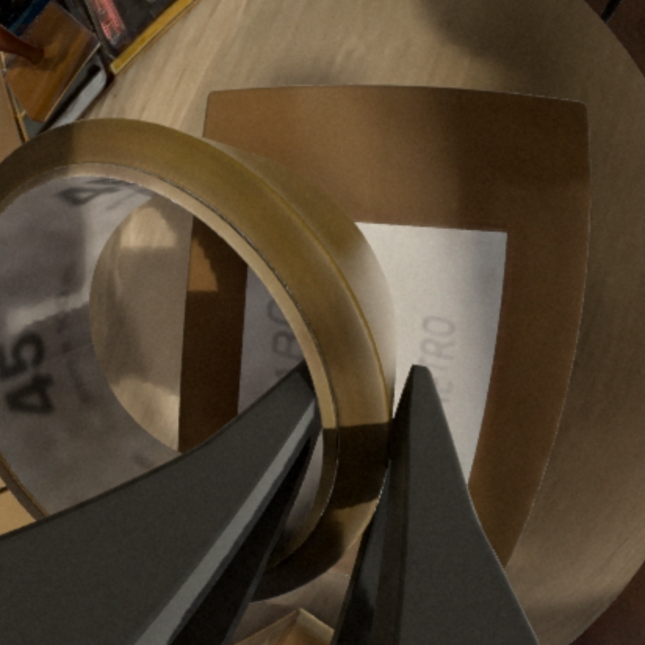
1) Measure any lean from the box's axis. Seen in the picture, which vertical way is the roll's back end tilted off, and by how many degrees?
Down, 6°
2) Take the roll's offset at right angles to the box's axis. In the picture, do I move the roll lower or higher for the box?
Move it lower in the picture.
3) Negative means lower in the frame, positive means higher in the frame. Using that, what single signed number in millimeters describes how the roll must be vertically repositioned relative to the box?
-8.5 mm
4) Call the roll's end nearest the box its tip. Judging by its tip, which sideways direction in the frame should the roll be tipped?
Right
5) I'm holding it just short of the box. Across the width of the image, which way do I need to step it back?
To the right.
